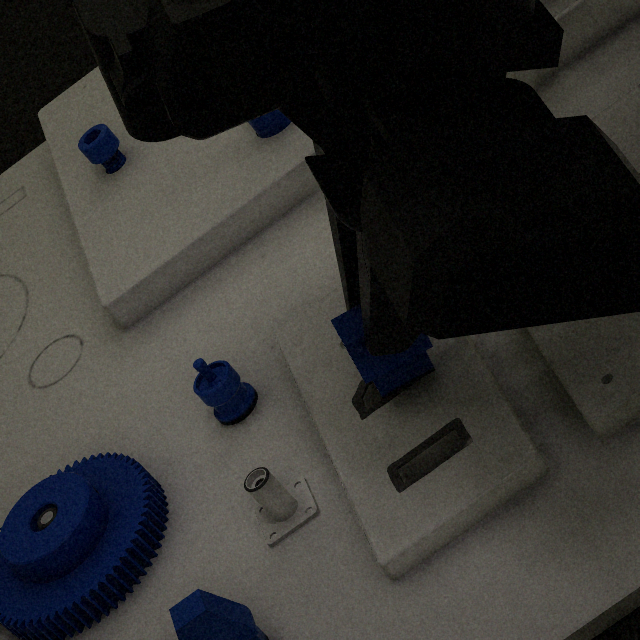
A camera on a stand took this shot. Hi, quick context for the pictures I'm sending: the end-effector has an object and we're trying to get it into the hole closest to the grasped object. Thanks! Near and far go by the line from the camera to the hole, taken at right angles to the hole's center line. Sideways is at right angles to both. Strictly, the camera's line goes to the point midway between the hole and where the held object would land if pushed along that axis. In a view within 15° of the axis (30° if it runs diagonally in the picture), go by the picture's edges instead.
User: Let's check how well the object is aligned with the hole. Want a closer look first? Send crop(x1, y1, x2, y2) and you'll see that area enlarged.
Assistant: crop(330, 290, 500, 460)
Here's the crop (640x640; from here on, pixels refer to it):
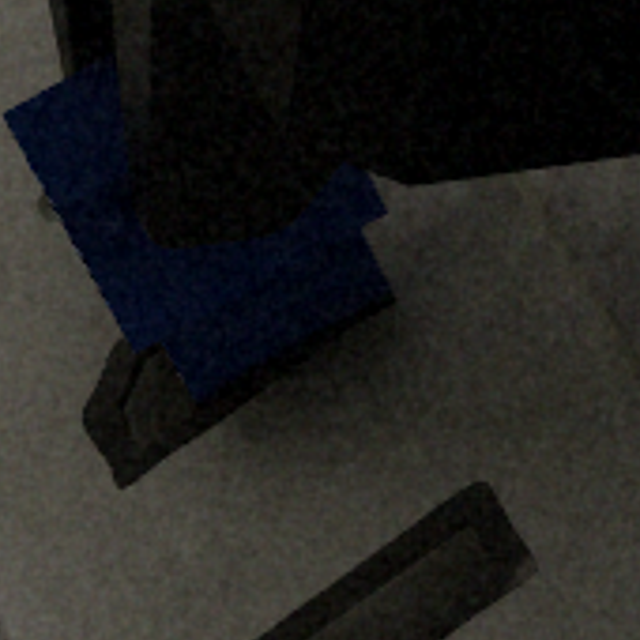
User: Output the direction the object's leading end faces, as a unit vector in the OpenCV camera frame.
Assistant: [0.36, 0.65, 0.66]
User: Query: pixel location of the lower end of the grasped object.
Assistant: (279, 324)
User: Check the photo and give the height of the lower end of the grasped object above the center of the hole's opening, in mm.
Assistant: 3.1 mm
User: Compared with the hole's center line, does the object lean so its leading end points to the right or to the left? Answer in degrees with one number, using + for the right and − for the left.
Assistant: -9
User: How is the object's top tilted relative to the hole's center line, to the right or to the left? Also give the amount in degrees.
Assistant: Right, 9°
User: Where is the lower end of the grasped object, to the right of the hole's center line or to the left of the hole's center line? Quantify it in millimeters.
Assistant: Right, 4.4 mm
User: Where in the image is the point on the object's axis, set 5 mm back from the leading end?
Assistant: (257, 281)
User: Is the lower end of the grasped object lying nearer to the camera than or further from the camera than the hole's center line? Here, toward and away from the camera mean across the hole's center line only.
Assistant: Nearer
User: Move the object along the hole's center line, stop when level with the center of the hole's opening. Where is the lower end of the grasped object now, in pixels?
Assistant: (301, 350)
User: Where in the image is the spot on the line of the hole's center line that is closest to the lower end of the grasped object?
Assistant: (198, 319)
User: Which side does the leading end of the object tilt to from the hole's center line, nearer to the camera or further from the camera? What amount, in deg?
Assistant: Further, 8°
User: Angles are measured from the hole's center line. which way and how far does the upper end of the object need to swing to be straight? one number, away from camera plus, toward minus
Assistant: +8°
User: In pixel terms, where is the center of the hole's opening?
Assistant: (219, 344)
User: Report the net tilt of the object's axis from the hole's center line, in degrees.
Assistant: 12°
